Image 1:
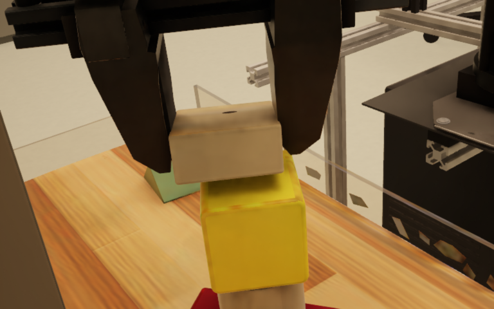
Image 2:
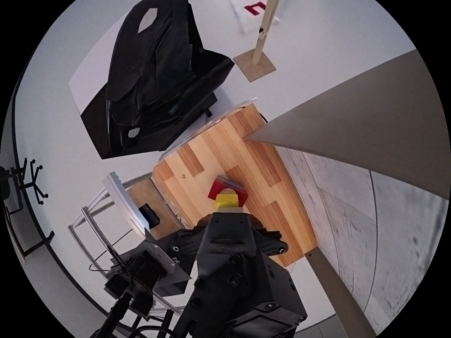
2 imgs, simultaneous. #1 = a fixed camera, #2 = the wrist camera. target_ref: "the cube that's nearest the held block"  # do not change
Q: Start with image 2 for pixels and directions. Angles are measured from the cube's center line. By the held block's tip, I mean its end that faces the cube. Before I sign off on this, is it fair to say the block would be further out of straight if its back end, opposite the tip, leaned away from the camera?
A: Yes
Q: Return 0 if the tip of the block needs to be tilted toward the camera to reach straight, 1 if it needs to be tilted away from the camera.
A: 1
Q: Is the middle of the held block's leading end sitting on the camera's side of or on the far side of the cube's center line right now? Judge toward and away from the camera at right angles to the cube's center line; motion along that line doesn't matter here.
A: far side
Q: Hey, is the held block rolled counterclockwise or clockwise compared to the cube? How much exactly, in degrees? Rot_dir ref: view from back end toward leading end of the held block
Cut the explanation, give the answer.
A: 0 deg
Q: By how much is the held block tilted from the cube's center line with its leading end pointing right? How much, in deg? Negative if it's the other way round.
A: -1
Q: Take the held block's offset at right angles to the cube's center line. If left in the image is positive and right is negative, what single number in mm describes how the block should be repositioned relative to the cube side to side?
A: +5.2 mm
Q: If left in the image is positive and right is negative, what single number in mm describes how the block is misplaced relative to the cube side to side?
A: -5.2 mm
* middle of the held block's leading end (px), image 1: [229, 163]
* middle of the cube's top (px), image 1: [248, 176]
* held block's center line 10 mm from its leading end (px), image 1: [225, 130]
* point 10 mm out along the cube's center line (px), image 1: [245, 146]
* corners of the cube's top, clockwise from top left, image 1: [201, 157], [290, 147], [303, 198], [200, 210]
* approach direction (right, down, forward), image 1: [0.09, 0.87, 0.48]
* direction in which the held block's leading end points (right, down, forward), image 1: [0.11, 0.95, 0.30]
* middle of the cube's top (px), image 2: [226, 212]
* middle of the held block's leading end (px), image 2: [230, 216]
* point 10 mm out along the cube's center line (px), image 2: [226, 216]
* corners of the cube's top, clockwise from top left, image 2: [215, 201], [238, 202], [237, 223], [215, 222]
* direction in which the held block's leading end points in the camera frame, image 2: [0.05, -0.36, 0.93]
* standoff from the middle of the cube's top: 0.34 cm
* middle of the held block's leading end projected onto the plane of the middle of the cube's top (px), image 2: [230, 215]
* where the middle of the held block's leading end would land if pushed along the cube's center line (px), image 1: [230, 172]
